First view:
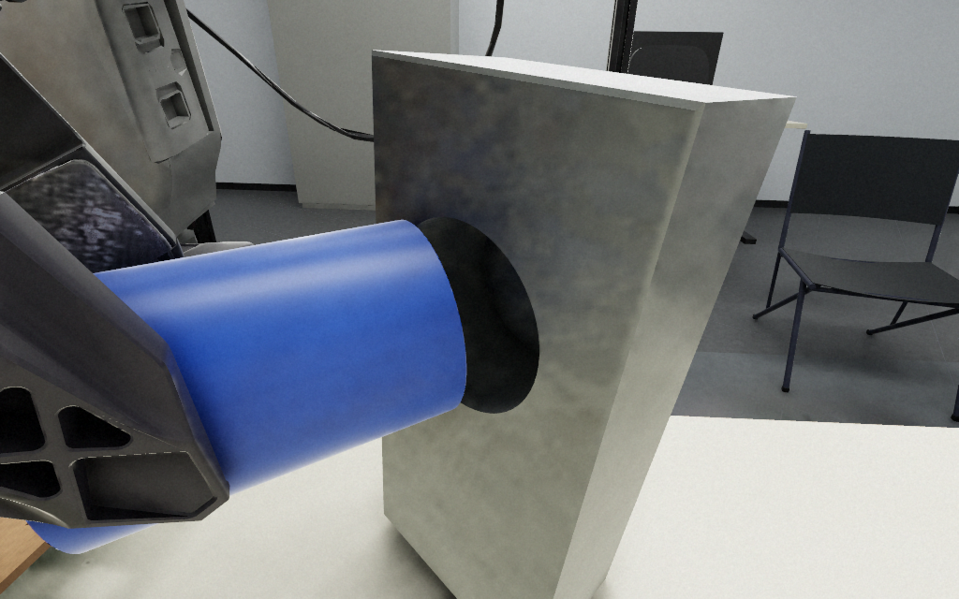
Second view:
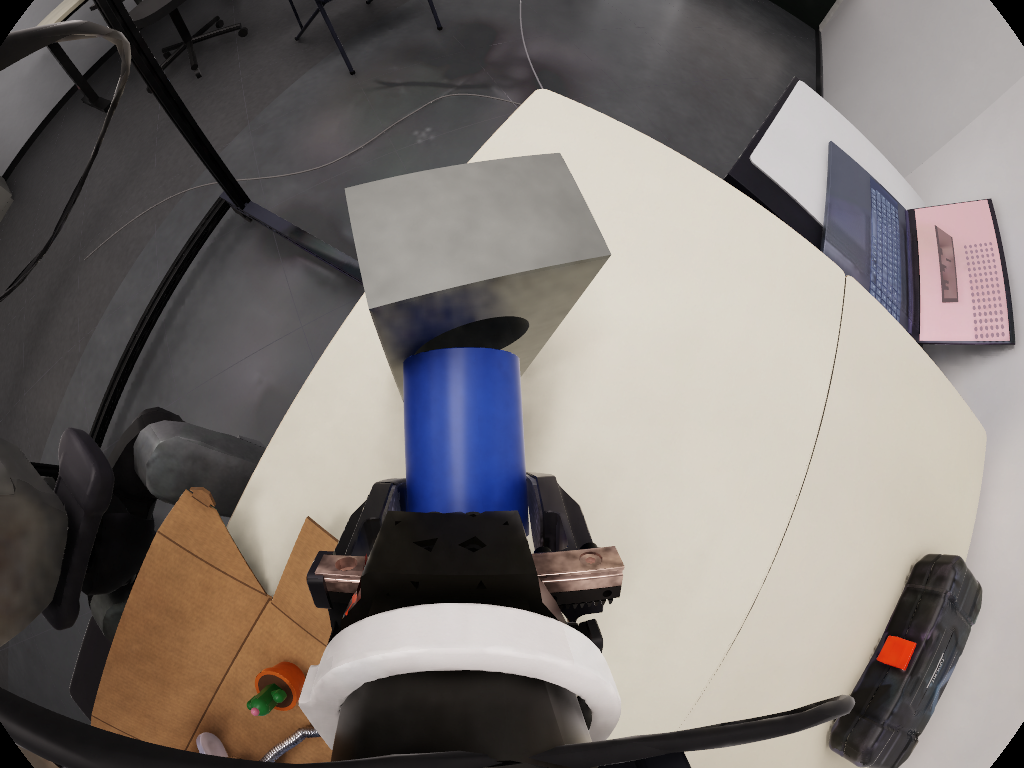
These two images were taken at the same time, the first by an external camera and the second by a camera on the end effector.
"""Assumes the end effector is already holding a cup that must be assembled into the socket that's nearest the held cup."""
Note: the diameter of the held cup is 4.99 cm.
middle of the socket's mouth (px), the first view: (457, 319)
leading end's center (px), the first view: (420, 316)
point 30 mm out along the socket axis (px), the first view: (356, 364)
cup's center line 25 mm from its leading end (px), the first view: (322, 343)
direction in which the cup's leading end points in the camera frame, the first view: [0.87, -0.24, 0.44]
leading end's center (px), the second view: (461, 362)
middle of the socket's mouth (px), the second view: (471, 344)
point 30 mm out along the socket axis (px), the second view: (493, 408)
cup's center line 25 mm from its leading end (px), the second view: (463, 420)
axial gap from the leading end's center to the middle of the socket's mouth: 6.8 mm
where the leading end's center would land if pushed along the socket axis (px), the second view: (456, 348)
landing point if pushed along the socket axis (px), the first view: (440, 308)
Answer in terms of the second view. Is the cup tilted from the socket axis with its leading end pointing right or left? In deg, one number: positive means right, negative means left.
+15
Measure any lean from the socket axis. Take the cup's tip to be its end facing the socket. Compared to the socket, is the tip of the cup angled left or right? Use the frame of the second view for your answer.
Right.
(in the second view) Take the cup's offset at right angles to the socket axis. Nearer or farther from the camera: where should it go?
farther
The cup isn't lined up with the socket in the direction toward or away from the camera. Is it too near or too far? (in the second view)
Too near
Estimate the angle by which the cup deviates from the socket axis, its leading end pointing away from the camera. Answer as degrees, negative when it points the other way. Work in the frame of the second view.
-1
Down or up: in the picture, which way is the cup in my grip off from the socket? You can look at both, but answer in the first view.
up
